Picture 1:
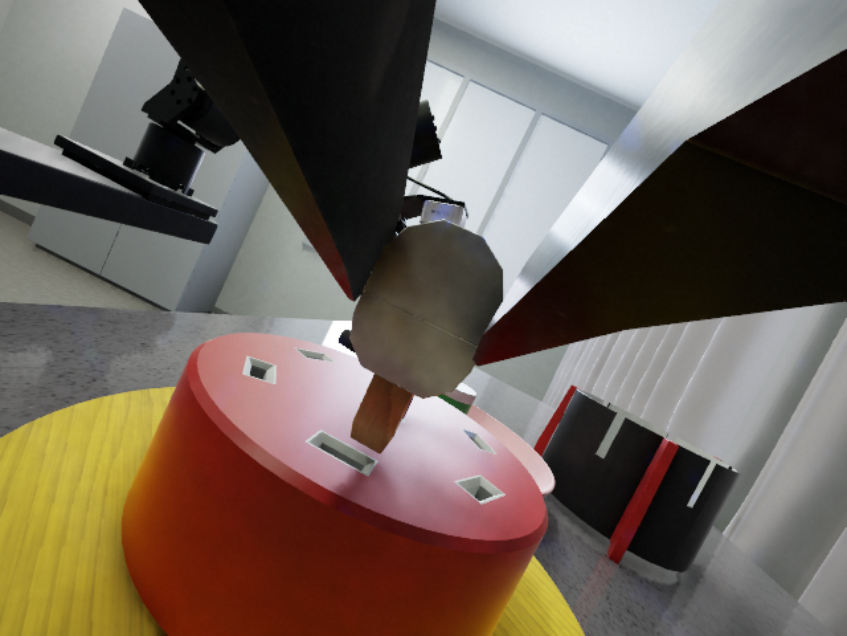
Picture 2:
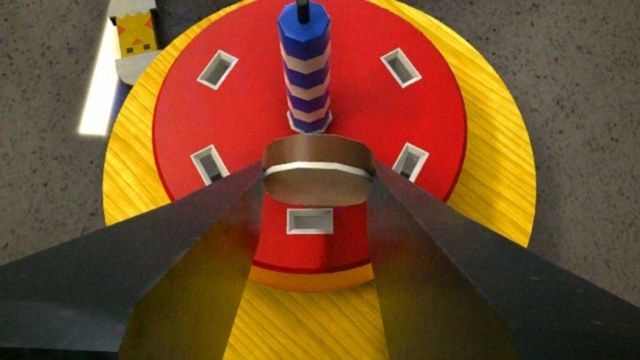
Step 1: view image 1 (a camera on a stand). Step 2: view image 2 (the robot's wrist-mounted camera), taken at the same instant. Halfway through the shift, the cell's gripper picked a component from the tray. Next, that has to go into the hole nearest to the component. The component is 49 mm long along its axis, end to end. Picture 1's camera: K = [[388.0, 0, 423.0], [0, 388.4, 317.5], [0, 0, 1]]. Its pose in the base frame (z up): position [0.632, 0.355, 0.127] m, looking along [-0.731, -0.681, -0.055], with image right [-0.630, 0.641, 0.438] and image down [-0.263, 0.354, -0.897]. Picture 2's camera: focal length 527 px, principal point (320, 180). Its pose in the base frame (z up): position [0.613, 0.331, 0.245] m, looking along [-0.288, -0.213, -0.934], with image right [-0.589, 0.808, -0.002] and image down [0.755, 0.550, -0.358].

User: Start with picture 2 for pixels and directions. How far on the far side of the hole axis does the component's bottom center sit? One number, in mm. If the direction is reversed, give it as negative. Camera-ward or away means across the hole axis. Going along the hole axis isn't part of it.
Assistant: 4.3
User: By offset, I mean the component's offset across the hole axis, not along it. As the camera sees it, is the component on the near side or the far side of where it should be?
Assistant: the far side
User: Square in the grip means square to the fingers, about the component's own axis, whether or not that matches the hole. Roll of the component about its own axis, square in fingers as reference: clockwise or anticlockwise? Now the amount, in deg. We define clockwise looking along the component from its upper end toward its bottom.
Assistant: Anticlockwise, 1°
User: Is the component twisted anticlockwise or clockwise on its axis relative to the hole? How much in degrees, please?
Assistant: Clockwise, 3°
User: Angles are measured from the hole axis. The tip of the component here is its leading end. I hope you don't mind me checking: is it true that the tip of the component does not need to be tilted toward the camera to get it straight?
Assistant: No
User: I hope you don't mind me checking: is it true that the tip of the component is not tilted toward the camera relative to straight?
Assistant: Yes
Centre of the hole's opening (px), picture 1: (343, 451)
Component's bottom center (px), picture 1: (365, 445)
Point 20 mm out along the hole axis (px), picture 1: (385, 363)
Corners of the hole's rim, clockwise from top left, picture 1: (311, 442), (323, 433), (372, 460), (364, 471)
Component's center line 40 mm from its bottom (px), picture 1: (445, 272)
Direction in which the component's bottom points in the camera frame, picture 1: [-0.42, 0.90, 0.13]
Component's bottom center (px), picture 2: (319, 205)
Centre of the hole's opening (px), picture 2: (309, 221)
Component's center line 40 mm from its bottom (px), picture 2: (317, 164)
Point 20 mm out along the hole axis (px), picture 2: (308, 199)
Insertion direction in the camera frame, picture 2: [0.00, 0.36, 0.93]
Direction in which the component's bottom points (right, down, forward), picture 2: [0.01, 0.29, 0.96]
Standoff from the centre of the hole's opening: 1.6 mm
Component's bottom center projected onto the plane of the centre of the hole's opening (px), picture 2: (319, 207)
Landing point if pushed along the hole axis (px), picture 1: (362, 451)
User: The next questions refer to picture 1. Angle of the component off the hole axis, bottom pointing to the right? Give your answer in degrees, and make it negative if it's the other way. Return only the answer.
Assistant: 1
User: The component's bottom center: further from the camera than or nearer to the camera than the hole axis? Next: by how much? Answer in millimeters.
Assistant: Further, 4.0 mm
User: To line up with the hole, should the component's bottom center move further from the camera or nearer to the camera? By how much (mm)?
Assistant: Nearer, 4.0 mm
